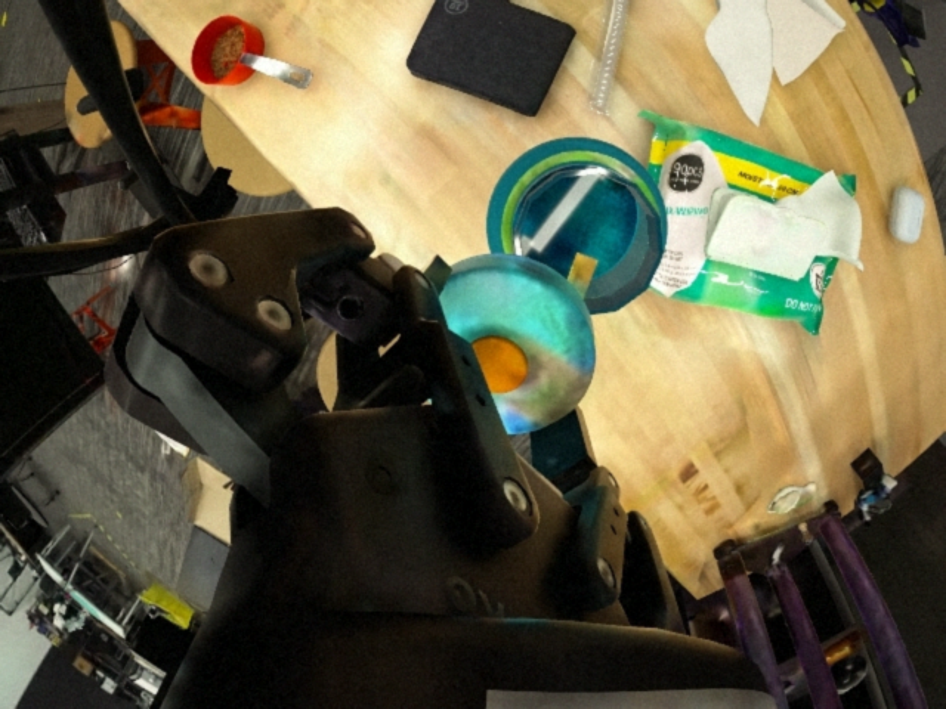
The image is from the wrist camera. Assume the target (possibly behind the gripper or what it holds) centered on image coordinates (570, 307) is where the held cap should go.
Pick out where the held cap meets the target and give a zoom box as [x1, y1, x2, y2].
[310, 150, 630, 470]
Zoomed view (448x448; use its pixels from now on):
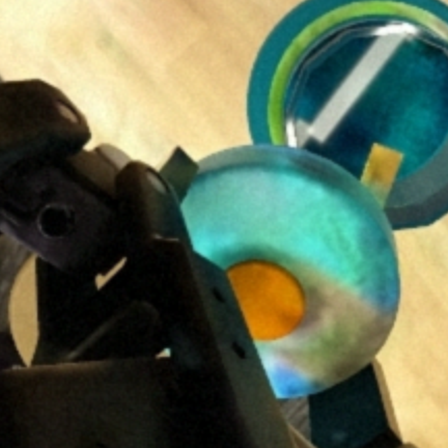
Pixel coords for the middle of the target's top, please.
[364, 220]
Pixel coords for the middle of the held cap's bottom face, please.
[269, 265]
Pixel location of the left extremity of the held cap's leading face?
[148, 267]
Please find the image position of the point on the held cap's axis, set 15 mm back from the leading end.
[262, 294]
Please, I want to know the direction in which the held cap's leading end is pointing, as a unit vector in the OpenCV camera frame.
[0.18, -0.51, 0.84]
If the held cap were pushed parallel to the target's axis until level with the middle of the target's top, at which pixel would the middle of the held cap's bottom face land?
[272, 241]
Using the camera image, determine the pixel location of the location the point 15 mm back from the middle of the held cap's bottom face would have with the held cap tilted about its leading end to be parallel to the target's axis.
[265, 290]
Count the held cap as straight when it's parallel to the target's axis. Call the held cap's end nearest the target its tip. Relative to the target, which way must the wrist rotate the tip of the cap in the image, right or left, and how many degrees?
Left, 4 degrees
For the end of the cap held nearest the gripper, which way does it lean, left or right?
left
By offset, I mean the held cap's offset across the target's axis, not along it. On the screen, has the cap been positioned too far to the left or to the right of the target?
It has been positioned too far to the left.
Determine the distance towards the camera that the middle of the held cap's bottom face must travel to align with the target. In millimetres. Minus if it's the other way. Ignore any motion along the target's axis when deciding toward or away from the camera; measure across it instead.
5.0
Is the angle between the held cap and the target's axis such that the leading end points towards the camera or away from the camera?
Towards
